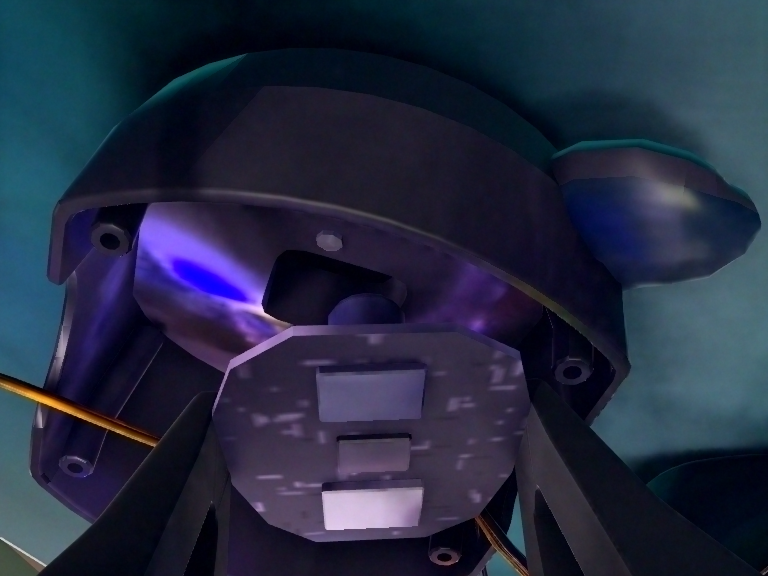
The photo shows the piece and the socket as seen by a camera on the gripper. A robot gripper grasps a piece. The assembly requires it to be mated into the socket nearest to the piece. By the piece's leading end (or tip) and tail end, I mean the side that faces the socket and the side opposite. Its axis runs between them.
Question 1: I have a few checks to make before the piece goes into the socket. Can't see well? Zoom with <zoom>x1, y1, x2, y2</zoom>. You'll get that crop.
<zoom>190, 130, 620, 560</zoom>
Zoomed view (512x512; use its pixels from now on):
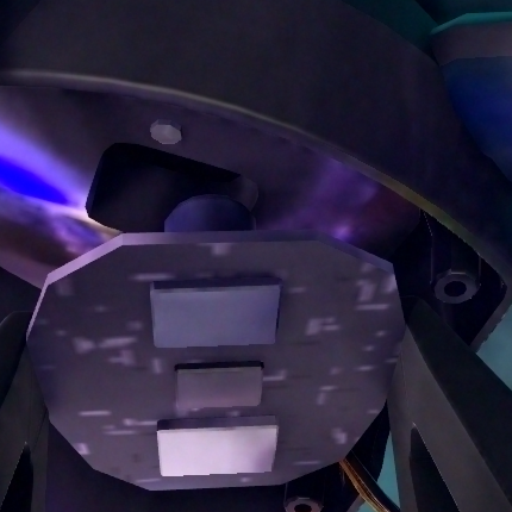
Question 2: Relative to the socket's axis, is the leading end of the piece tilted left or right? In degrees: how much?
11 degrees left
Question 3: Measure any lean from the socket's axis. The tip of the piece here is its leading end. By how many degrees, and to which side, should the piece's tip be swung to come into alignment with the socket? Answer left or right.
11 degrees, right
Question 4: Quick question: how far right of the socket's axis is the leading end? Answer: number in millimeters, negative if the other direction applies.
5.6
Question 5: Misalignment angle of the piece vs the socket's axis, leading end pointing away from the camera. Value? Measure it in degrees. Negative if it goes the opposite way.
2
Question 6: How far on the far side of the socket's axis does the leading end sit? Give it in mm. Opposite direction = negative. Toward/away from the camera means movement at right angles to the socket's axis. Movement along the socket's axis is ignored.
-1.1
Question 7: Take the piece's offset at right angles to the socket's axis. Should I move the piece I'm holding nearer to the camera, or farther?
I should move it farther.
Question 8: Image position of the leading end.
(209, 216)
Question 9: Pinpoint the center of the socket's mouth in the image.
(169, 201)
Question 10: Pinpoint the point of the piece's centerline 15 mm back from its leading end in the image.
(214, 316)
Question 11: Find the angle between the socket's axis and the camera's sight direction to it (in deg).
56
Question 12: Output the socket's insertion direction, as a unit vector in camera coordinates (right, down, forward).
[0.14, -0.81, 0.57]
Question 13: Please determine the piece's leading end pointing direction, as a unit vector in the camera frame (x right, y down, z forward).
[-0.05, -0.81, 0.58]
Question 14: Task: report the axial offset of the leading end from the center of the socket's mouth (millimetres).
1.8
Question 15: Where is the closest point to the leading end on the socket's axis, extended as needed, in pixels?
(167, 212)
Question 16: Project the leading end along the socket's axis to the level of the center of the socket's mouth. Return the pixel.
(211, 204)
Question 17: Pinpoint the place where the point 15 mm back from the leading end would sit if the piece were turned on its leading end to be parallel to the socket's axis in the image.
(191, 316)
